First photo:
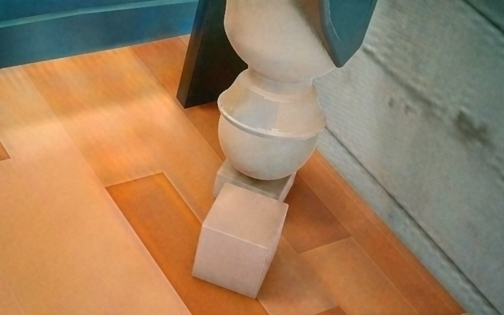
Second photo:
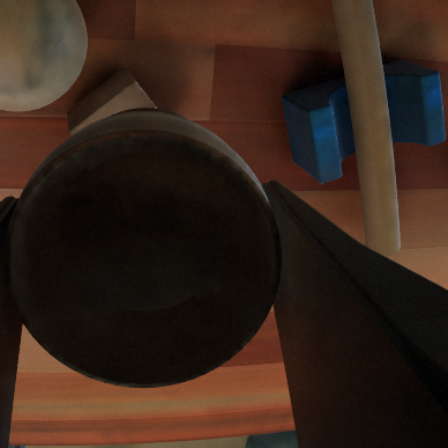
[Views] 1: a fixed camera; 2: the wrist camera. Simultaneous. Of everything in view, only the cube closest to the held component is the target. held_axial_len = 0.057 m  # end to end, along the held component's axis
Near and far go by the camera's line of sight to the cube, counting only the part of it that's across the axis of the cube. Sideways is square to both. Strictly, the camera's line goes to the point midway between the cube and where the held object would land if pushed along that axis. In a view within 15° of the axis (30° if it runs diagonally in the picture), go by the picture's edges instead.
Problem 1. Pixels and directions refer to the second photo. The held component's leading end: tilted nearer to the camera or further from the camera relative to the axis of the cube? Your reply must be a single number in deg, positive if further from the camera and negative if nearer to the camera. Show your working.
Leading end at (145, 187)
50 mm back along its center line: (143, 255)
If it were straight, that would be at (186, 282)
The difference has a component of 39.1 px nearer to the camera
At about 4.8 px/mm, that's 39.1 / 4.8 = 8.1 mm
Its tail end leans asin(8.1 / 50) = 9° that way, so its leading end points further from the camera
Final answer: 9
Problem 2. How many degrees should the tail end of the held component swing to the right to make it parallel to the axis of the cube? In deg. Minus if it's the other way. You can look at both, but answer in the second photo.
6
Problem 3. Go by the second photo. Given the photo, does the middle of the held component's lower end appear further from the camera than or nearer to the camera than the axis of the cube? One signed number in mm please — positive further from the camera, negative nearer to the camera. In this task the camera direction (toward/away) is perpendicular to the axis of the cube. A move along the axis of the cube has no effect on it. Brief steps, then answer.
The second photo: leading end at (145, 187), cube at (127, 139)
The first photo: leading end at (271, 115), cube at (246, 214)
Let g be the gap along the axis, d the offset away from the second photo's camera, and s the offset to the right in the second photo
s ≈ -0.5 mm
In the second photo it looks 13.0 mm out along the axis: 0.3 g + 0.95 d = 13.0
In the first photo it looks 38.0 mm out along the axis: 0.74 g - 0.62 d - 0.27 s = 38.0
Solving: g = 49.5 mm, d = -2.0 mm
Final answer: -2.0
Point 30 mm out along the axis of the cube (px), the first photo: (259, 157)
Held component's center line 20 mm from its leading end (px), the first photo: (281, 67)
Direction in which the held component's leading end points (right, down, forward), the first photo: [-0.18, 0.86, 0.47]
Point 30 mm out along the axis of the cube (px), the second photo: (139, 168)
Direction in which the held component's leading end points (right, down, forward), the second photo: [0.07, -0.17, 0.98]
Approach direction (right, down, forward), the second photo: [-0.09, -0.28, 0.96]
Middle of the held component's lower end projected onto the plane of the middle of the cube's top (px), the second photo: (124, 135)
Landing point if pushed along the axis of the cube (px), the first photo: (247, 211)
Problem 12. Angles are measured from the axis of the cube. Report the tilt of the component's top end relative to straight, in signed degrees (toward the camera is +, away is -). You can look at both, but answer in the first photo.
-11°
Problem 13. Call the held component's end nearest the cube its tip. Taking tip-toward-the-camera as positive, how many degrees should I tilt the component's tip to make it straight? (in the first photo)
-11 degrees
